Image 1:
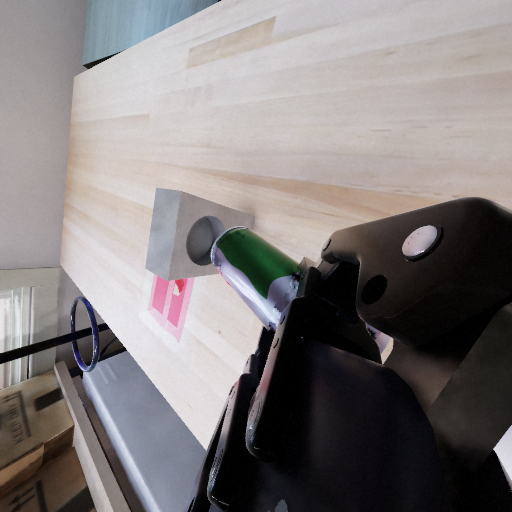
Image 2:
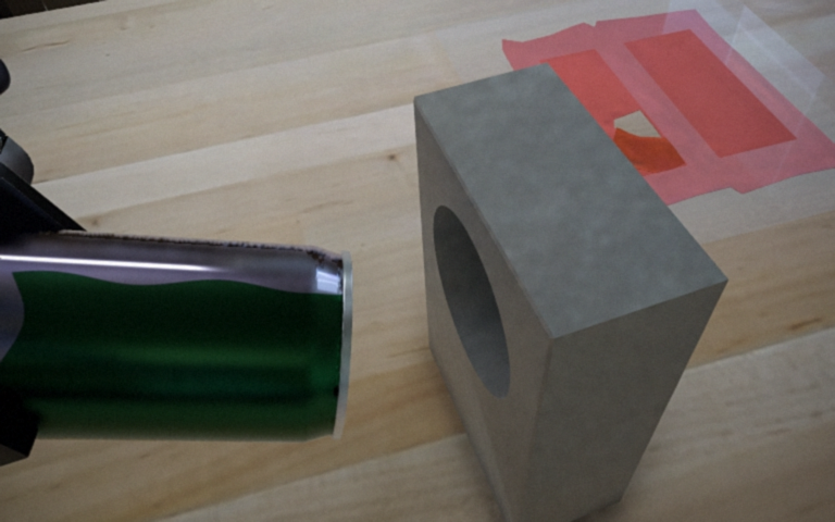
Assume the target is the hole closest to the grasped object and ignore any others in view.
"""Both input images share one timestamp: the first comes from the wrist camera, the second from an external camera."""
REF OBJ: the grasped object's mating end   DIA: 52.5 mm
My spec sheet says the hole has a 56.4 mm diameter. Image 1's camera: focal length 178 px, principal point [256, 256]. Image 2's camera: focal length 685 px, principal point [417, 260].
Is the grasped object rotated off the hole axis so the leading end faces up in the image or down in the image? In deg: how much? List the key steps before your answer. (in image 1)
Leading end at [233, 249]
50 mm back along its center line: [265, 278]
If it were straight, that would be at [277, 263]
The difference has a component of 17.4 px down in the image
At about 1.18 px/mm, that's 17.4 / 1.18 = 14.7 mm
Its rear end leans asin(14.7 / 50) = 17° that way, so its leading end points up in the image
Answer: 17° up
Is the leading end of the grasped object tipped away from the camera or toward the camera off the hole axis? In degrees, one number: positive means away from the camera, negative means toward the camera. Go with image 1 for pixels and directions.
10
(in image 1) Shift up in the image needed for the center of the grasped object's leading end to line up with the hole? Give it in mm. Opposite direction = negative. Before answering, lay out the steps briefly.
Leading end at [233, 249], hole at [208, 241]
Gap along the axis ≈ 36.5 mm
Pushed straight in, it lands at [208, 241]
Its miss has a component of 0.4 px up in the image
Scale that way ≈ 0.9 px/mm
Offset = 0.4 / 0.9 = 0.4 mm
Answer: -0.4
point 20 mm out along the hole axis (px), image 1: [221, 245]
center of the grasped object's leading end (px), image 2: [344, 343]
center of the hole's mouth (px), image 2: [468, 302]
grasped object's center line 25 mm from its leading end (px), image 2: [249, 340]
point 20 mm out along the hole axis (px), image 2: [401, 323]
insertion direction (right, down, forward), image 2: [0.94, -0.29, 0.18]
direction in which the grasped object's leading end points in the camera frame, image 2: [0.98, 0.06, 0.17]
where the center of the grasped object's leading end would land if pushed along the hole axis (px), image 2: [468, 303]
